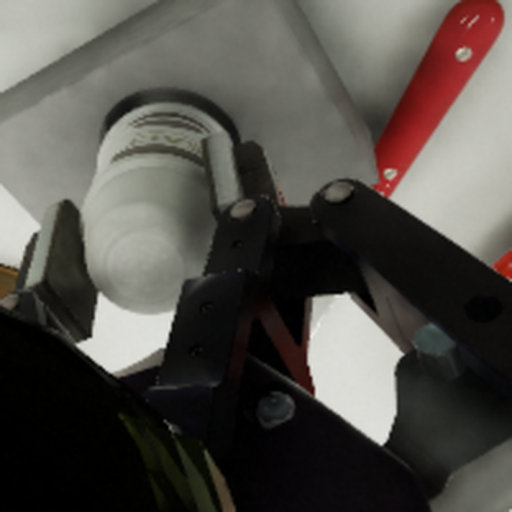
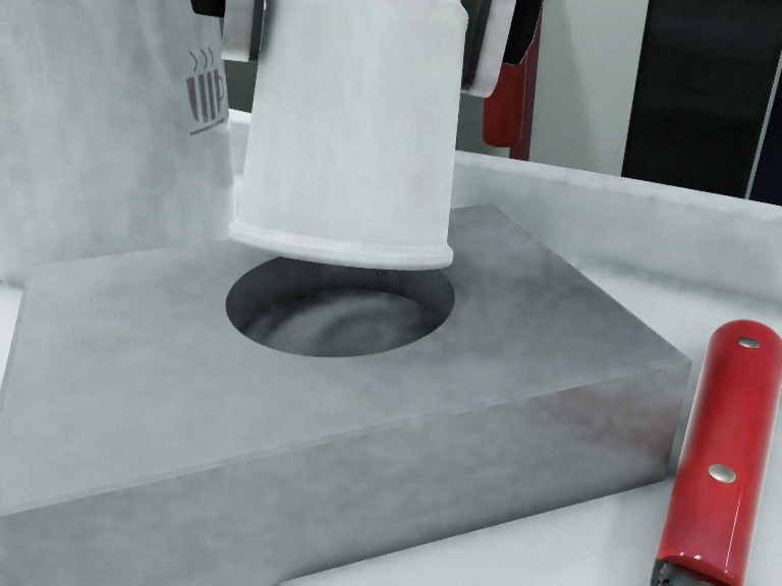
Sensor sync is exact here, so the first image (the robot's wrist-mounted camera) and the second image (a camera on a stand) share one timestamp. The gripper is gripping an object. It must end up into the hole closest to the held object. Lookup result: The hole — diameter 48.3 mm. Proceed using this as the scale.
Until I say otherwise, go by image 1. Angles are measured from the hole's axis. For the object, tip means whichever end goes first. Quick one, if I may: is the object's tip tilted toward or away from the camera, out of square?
Away
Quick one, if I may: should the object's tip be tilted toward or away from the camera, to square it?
Toward
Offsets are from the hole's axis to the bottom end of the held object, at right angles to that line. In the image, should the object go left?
Yes
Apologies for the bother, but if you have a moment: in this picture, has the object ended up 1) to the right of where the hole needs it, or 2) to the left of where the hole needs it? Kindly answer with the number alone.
1
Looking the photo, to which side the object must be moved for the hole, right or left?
Left
